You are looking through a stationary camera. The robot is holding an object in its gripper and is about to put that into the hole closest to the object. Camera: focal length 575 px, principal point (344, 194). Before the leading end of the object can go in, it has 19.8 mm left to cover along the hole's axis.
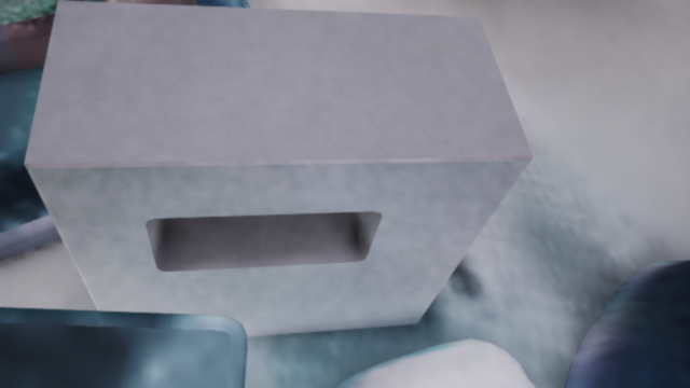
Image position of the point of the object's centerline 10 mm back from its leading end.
(105, 379)

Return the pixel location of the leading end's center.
(114, 318)

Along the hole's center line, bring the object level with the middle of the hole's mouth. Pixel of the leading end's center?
(122, 219)

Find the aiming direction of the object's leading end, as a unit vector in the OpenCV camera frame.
[0.01, -0.94, 0.34]

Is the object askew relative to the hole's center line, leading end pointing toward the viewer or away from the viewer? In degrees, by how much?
15° toward

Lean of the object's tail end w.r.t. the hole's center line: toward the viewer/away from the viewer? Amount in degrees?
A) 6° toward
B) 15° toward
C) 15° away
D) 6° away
C

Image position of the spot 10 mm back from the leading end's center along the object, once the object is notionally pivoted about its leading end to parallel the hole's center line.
(109, 376)

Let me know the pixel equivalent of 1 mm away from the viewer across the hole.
2.3

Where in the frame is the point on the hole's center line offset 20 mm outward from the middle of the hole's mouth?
(273, 331)

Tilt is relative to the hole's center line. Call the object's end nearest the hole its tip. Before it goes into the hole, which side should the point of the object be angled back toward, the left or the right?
It should be angled back toward the left.

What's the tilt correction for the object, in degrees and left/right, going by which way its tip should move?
5° left

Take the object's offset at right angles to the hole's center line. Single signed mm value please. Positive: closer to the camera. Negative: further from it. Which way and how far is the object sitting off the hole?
10.2

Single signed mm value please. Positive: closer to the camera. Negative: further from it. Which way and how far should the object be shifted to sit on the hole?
-10.2

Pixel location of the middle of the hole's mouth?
(267, 242)
